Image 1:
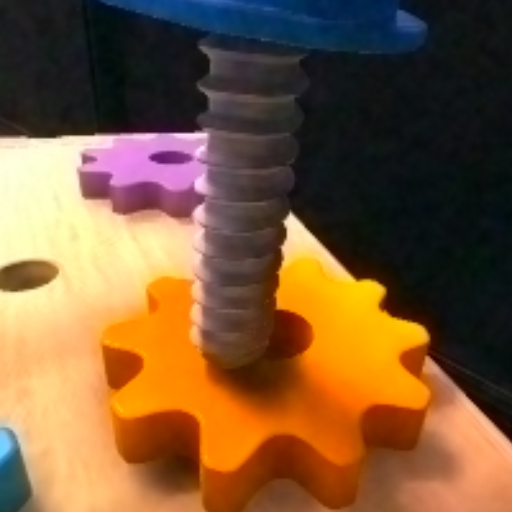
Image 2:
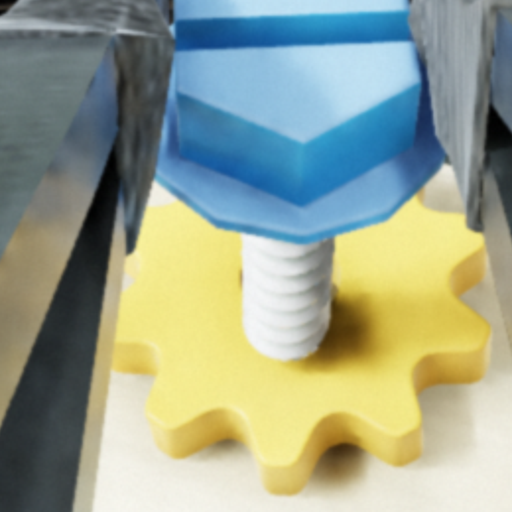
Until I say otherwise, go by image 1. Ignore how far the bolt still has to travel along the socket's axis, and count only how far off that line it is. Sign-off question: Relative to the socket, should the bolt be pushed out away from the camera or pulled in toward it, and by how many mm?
Out away from the camera, 5.0 mm
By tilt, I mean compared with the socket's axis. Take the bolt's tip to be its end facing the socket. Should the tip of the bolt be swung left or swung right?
It should be swung right.
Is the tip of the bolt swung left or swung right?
It's swung left.
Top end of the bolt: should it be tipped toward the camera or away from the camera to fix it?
away
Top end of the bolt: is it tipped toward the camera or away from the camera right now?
toward
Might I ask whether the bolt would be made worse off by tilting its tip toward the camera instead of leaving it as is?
No
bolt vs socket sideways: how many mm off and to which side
6.2 mm, left
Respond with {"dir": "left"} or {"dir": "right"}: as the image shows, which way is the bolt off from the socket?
{"dir": "left"}
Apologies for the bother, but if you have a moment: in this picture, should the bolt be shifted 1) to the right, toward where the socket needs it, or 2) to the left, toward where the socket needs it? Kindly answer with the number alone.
1
